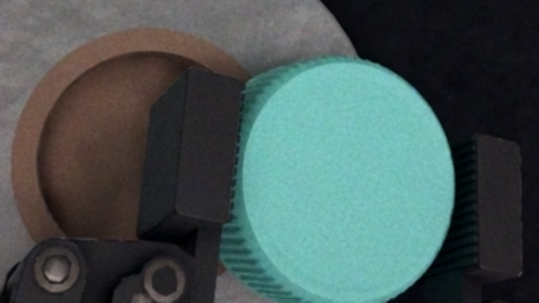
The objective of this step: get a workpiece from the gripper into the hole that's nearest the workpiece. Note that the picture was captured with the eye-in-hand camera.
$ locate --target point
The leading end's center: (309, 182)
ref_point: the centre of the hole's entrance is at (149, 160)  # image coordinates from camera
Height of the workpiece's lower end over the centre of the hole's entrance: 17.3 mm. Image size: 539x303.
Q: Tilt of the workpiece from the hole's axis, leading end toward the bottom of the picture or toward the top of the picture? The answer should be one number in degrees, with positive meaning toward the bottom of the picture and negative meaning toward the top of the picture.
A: 3
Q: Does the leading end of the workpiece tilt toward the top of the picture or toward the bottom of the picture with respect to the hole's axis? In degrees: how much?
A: 3 degrees down
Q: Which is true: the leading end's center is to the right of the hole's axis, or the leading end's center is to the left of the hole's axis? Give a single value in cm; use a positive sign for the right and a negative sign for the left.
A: 2.16
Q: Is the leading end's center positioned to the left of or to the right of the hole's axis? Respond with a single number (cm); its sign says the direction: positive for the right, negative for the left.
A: 2.16
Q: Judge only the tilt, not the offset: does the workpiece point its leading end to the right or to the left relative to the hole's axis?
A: Left
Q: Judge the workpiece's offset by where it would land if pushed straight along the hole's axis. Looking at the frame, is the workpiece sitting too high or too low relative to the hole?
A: Too low
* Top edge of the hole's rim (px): (152, 50)
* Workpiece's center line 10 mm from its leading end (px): (339, 180)
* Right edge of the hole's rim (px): (258, 160)
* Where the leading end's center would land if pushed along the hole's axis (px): (283, 181)
